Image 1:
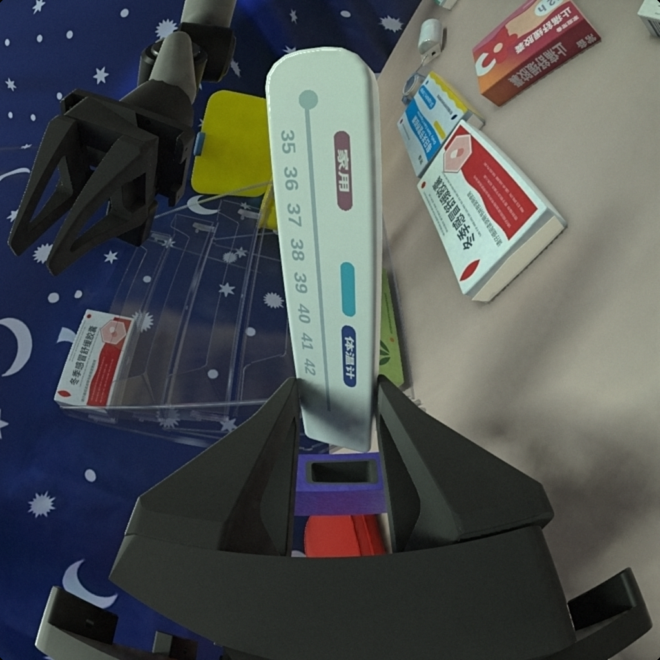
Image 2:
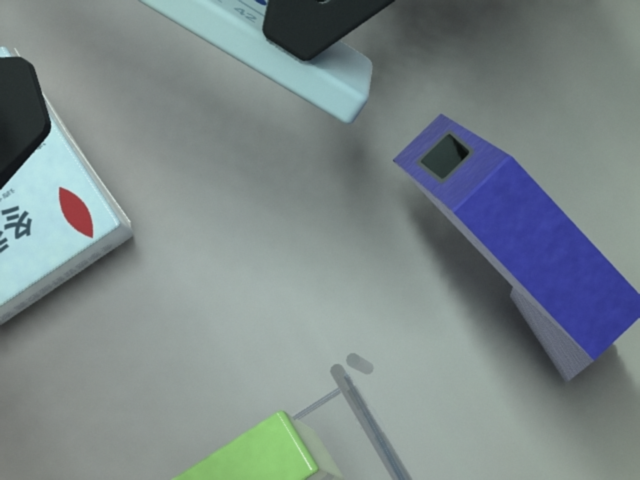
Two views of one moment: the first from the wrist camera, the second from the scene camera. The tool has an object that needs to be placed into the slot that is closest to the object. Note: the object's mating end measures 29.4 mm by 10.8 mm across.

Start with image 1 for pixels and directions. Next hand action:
Swing the object's rear end 14.8° closer to the camera, pivoting on its leading end. Turn it 18.7° counterclockwise, as seen from its rear end. Shift the object 4.7 mm closer to the camera. Then guide it straight in.
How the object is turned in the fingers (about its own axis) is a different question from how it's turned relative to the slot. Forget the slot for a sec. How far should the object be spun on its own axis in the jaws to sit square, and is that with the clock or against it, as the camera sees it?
19.4 degrees against the clock
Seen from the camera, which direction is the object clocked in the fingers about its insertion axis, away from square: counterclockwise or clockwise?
clockwise
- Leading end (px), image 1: [340, 439]
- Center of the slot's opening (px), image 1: [341, 472]
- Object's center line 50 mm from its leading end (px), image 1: [335, 340]
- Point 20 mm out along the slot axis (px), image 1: [340, 457]
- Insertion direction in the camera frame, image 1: [0.05, 0.71, 0.70]
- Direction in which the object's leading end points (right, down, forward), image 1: [0.05, 0.87, 0.50]
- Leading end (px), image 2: [364, 94]
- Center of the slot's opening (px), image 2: [445, 155]
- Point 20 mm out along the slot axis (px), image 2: [398, 105]
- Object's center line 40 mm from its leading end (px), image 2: [241, 19]
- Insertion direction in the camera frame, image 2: [0.68, 0.69, 0.25]
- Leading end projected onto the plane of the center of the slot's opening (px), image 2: [433, 167]
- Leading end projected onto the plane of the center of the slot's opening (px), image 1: [341, 464]
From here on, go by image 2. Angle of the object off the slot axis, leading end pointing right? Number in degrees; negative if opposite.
14.8
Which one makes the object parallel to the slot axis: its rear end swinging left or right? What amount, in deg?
Right, 14.8°
